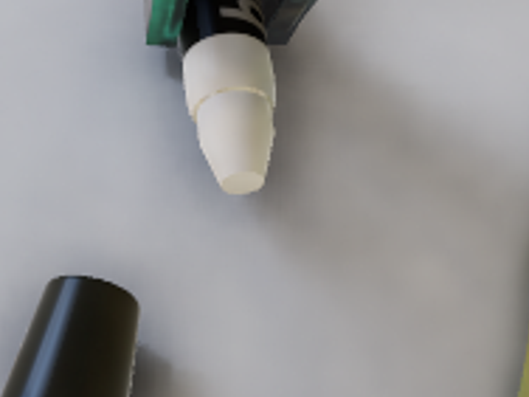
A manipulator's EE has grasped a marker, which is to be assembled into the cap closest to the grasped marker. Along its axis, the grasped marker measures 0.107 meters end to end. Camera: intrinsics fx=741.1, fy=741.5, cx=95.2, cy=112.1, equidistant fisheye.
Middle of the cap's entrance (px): (92, 298)
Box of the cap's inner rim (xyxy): [49, 276, 136, 317]
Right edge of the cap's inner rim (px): (136, 307)
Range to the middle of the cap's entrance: 12.3 cm
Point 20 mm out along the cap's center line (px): (118, 198)
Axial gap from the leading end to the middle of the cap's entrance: 28.0 mm
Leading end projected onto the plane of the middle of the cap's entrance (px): (221, 322)
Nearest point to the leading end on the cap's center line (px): (127, 163)
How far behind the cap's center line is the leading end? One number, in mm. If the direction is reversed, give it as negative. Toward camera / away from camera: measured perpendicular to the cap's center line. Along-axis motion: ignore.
-0.5
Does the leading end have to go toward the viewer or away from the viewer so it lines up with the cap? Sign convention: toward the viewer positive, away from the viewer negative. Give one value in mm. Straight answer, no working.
-0.5
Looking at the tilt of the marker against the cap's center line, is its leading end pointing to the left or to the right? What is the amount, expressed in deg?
Right, 13°
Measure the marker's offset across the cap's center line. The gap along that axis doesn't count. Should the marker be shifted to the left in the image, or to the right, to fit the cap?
It should be shifted to the left.
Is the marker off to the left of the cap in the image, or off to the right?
It's off to the right.
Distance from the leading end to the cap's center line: 21.5 mm
